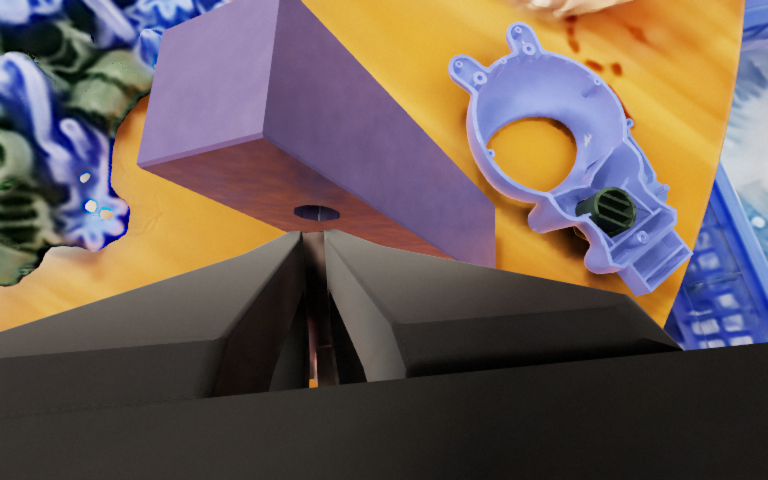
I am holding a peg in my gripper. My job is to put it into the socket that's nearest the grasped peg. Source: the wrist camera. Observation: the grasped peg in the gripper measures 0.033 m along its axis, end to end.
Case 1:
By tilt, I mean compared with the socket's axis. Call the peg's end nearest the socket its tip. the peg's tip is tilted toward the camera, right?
yes

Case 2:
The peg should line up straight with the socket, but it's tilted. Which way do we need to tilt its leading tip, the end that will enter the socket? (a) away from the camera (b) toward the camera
a

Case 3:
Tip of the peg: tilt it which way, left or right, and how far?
8.8° to the right
